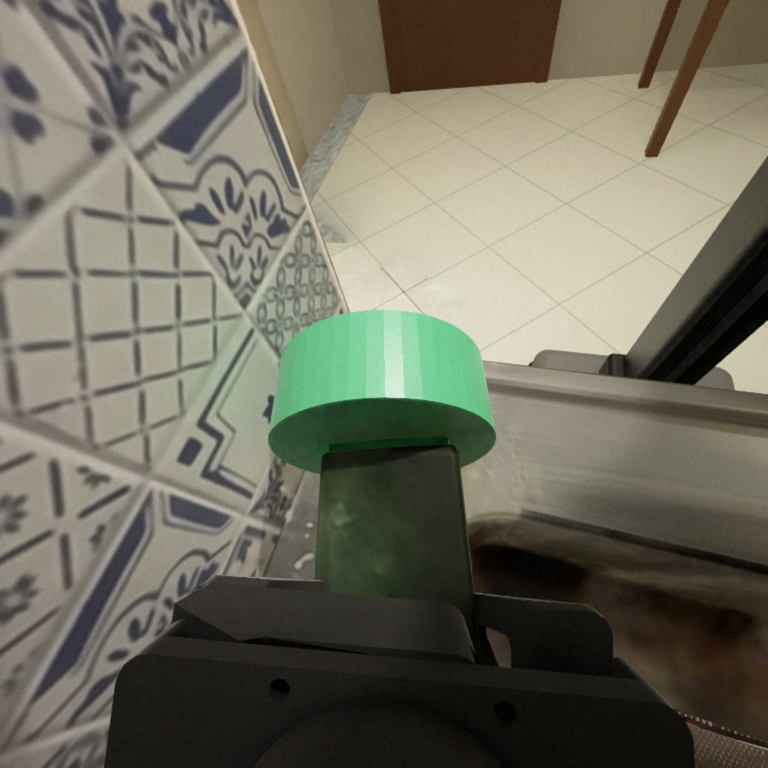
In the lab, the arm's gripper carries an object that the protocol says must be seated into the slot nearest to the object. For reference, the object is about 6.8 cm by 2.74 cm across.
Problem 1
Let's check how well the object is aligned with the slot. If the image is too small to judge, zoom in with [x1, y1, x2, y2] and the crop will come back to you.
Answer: [230, 390, 500, 660]
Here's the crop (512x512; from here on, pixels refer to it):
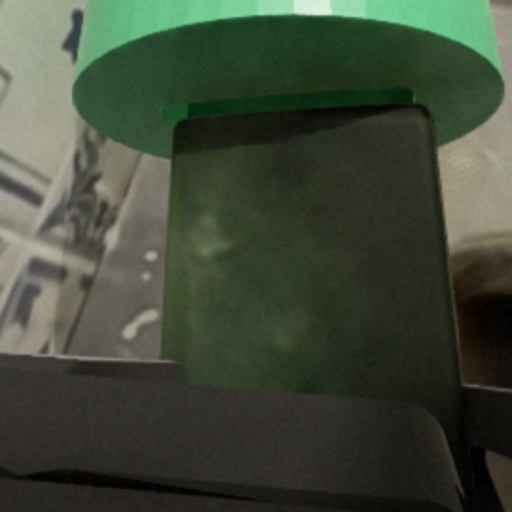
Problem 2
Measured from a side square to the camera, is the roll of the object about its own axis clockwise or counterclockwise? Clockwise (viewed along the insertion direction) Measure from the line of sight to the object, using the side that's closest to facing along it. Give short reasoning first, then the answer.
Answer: Across its leading end, its midline runs from (185, 126) to (427, 110)
Square to the camera, that would run from (182, 121) to (426, 114)
So it's rolled about 8° counterclockwise
Answer: Counterclockwise
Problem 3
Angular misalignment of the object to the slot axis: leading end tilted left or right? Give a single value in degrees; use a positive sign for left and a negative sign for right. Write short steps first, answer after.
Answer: Leading end at (303, 118)
50 mm back along its center line: (310, 324)
If it were straight, that would be at (308, 324)
The difference has a component of 1.5 px right
At about 4.24 px/mm, that's 1.5 / 4.24 = 0.4 mm
Its tail end leans asin(0.4 / 50) = 0° that way
Answer: 0
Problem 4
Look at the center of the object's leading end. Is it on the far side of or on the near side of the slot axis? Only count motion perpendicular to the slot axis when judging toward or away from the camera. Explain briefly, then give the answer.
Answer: Leading end at (303, 118), slot at (289, 115)
Gap along the axis ≈ 6.4 mm
Pushed straight in, it lands at (303, 96)
Its miss has a component of 18.8 px to the near side
Scale that way ≈ 1.26 px/mm
Offset = 18.8 / 1.26 = 14.9 mm
Answer: Near side
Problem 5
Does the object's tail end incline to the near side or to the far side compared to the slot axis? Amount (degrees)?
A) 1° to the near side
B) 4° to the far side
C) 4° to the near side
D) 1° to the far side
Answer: B
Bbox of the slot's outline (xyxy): [150, 83, 416, 140]
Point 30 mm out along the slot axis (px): (290, 220)
